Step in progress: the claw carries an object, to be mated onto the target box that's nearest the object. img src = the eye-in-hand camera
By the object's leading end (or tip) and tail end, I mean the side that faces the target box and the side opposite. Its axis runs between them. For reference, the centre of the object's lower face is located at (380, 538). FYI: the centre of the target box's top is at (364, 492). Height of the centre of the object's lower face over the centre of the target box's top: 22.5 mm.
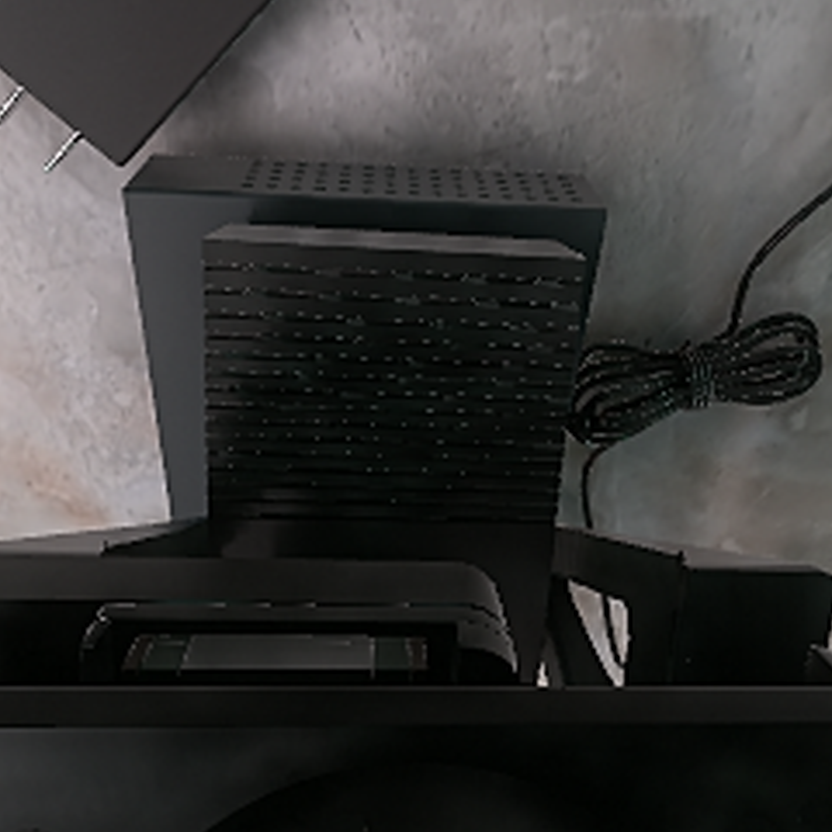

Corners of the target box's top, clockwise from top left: (118, 188), (611, 210), (519, 683), (194, 686)
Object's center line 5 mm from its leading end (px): (380, 549)
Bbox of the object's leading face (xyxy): [229, 223, 553, 791]
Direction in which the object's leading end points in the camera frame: [-0.08, -0.26, 0.96]
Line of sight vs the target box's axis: 42°
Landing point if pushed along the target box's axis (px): (381, 474)

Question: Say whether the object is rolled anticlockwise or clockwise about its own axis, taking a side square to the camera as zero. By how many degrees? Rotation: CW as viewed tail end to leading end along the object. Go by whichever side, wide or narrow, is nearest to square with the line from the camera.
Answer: Clockwise, 3°

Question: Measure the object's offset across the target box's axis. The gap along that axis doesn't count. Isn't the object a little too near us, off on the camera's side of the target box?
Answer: Yes

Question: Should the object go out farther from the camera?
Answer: Yes

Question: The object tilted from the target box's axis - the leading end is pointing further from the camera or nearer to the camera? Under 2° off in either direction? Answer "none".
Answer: Further

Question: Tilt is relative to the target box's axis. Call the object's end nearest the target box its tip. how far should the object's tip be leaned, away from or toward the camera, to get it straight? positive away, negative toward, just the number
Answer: -16°
